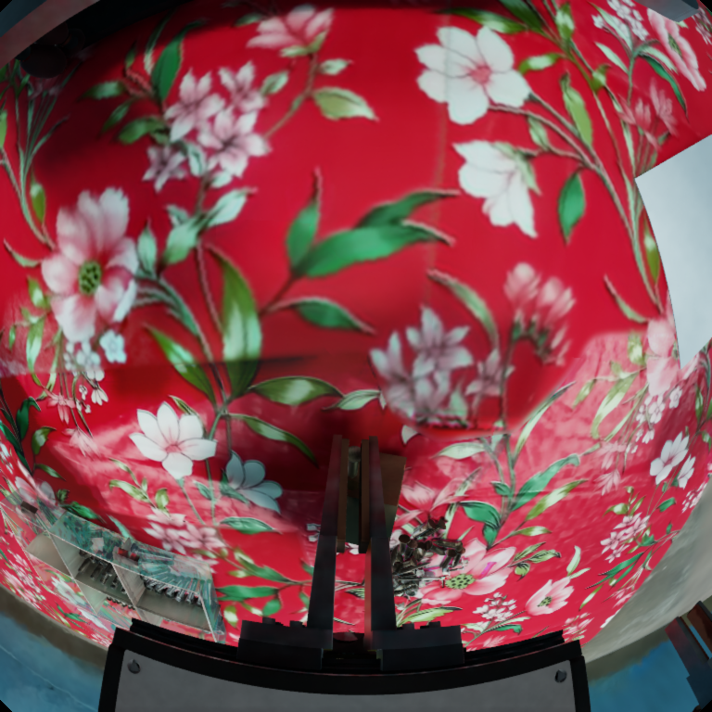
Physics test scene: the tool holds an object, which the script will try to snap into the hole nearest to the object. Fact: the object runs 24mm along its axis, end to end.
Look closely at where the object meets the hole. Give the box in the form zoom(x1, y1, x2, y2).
zoom(320, 410, 420, 510)
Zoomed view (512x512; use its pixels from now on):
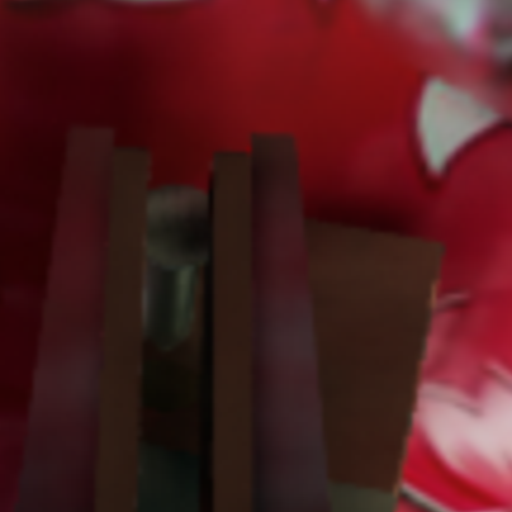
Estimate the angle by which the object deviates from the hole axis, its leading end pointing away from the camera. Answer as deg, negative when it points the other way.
26
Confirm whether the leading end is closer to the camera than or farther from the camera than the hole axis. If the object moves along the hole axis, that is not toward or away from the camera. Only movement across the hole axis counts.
Farther
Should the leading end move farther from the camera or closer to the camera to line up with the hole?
Closer
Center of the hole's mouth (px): (162, 385)
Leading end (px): (164, 350)
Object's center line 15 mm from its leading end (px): (171, 276)
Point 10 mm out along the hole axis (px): (171, 300)
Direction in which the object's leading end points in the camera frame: [-0.05, 0.73, 0.68]
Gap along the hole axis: 0.0005 m
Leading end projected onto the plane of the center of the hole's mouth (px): (163, 354)
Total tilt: 26 deg
